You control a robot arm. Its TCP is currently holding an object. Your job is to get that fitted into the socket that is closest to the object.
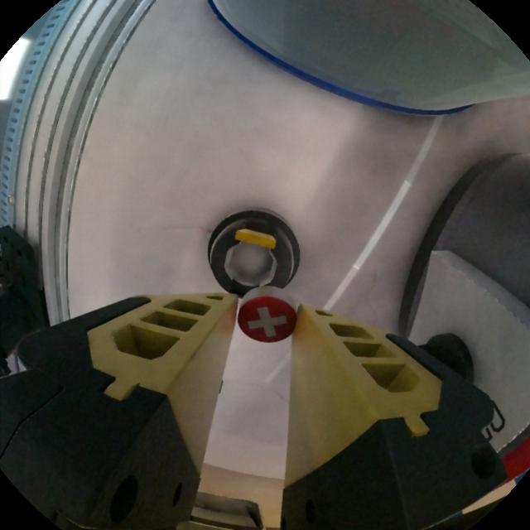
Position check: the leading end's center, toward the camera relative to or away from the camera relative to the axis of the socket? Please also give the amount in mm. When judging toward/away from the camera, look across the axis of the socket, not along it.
away, 0.8 mm

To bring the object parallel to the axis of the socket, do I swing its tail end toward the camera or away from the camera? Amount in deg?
toward, 4 degrees
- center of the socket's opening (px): [249, 269]
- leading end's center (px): [268, 309]
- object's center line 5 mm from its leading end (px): [267, 317]
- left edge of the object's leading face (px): [240, 304]
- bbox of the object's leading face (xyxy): [240, 285, 296, 329]
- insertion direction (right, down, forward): [0.06, -0.40, 0.92]
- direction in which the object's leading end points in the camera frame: [0.07, -0.45, 0.89]
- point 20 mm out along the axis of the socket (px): [244, 288]
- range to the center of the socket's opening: 11.7 cm
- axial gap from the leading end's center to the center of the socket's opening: 31.0 mm
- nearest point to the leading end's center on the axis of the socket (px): [240, 302]
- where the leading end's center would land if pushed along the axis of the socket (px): [271, 274]
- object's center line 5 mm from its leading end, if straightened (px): [267, 316]
